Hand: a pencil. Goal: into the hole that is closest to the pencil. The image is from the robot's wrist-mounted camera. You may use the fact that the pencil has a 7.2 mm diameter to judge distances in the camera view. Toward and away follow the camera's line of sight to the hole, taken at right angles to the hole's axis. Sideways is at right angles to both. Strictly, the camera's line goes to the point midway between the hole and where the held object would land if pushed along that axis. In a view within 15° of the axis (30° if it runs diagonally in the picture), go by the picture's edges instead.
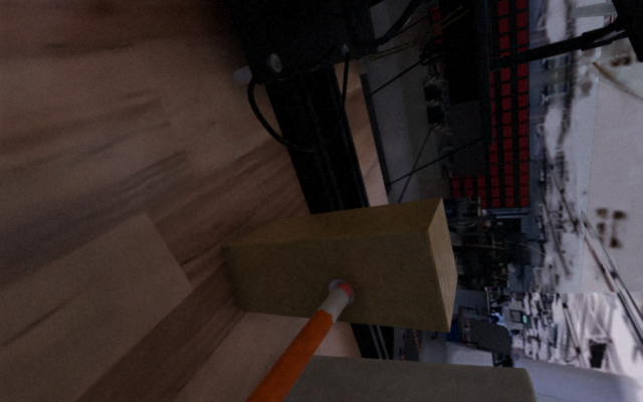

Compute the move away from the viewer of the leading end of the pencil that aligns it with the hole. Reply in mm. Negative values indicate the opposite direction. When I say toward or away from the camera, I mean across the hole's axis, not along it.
+6.2
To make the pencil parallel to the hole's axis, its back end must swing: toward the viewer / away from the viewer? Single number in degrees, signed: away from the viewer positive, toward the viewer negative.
+3
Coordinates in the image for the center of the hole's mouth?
(341, 292)
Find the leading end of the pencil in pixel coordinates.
(345, 288)
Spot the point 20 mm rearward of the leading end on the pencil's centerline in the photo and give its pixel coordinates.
(322, 320)
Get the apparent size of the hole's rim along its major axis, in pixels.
26
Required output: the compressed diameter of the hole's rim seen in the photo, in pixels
19
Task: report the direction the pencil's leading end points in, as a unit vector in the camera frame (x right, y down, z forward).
[0.45, -0.26, 0.85]
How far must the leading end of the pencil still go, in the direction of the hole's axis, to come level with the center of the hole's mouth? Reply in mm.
3.5 mm
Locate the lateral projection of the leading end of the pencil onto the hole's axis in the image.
(337, 297)
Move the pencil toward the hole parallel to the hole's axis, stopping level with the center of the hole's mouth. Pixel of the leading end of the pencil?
(349, 284)
